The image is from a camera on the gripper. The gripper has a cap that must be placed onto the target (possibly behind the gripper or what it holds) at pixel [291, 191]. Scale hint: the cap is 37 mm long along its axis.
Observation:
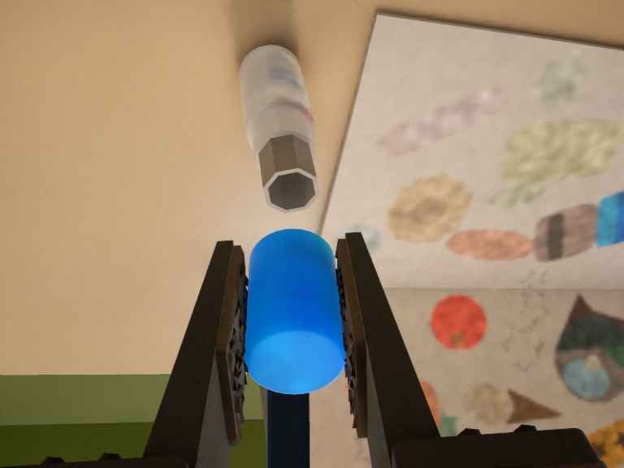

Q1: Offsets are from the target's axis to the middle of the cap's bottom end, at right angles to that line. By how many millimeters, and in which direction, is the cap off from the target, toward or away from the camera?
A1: 3 mm toward the camera
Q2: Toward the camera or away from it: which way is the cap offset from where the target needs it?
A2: Toward
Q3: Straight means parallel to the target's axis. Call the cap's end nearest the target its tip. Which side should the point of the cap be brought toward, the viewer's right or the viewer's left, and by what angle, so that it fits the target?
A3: The viewer's left, 4°
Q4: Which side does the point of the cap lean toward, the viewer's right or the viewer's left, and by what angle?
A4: The viewer's right, 4°
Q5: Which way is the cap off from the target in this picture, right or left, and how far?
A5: Left, 4 mm
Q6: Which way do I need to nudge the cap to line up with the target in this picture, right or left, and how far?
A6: Right, 4 mm
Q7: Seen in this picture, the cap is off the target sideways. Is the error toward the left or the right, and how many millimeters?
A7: Toward the left, 4 mm
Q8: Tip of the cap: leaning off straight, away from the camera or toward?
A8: Away
